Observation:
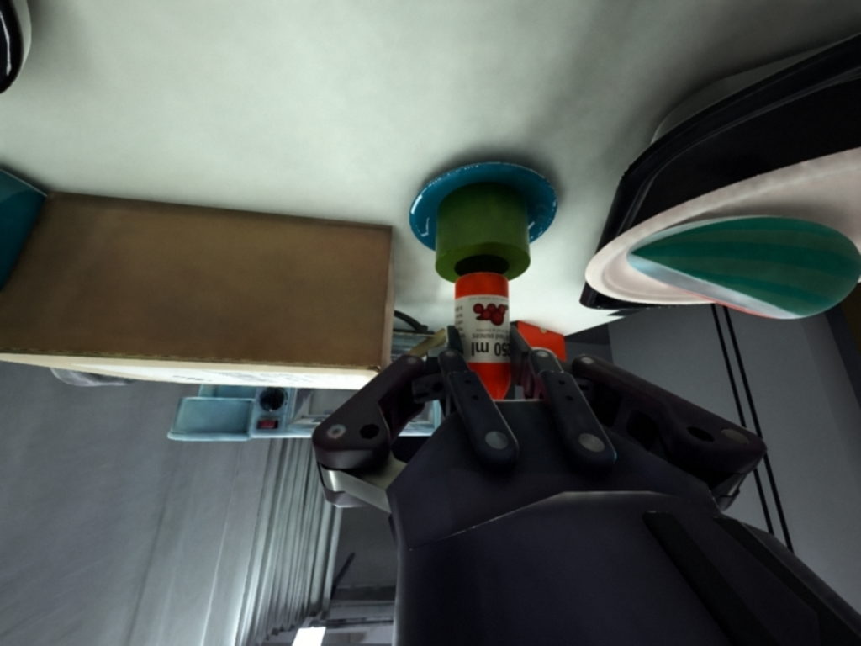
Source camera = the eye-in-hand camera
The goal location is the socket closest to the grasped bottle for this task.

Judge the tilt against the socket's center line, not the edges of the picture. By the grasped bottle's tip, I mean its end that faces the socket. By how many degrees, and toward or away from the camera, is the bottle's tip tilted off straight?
7 degrees, toward the camera.
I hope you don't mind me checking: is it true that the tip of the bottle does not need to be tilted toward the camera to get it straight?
Yes
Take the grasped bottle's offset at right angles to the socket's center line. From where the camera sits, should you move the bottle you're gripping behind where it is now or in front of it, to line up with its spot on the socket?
Behind
